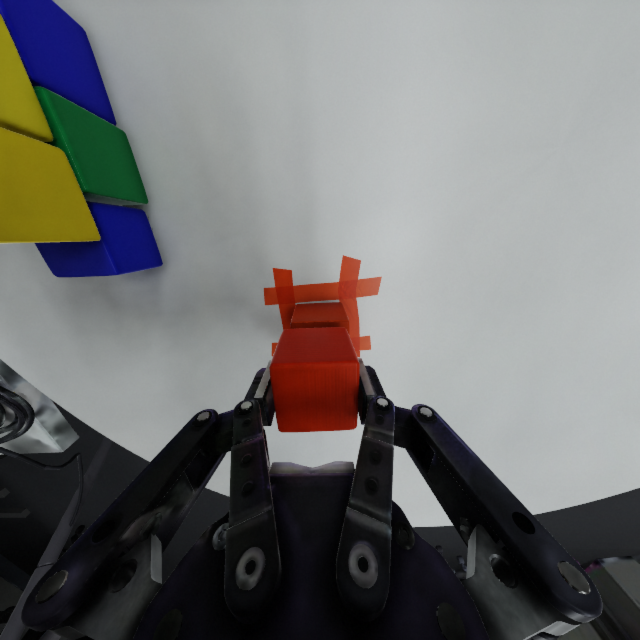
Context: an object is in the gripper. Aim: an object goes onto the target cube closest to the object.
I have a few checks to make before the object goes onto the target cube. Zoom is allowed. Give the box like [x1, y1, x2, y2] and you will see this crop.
[260, 290, 390, 420]
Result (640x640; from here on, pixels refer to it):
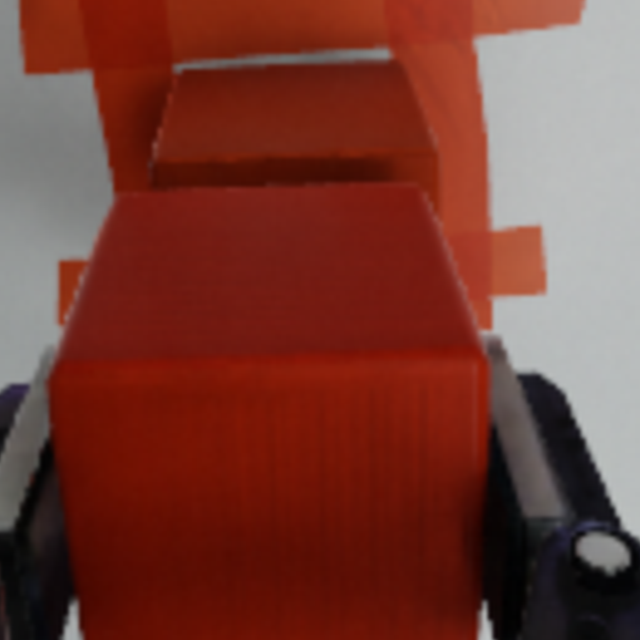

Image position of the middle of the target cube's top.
(300, 285)

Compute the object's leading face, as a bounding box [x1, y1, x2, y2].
[110, 177, 428, 454]

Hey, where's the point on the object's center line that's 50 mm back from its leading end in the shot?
(271, 544)

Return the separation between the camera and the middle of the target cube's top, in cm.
17.1 cm

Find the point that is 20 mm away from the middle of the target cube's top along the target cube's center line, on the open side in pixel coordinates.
(301, 353)

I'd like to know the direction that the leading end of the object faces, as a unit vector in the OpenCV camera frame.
[-0.01, -0.35, 0.94]

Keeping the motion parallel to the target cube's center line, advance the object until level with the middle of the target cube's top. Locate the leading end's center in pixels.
(275, 291)

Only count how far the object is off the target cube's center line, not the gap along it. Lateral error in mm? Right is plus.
-4.2 mm

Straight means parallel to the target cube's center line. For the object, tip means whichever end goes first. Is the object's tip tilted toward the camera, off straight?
No.

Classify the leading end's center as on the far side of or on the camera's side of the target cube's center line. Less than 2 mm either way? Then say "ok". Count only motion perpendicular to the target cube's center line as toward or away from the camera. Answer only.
ok
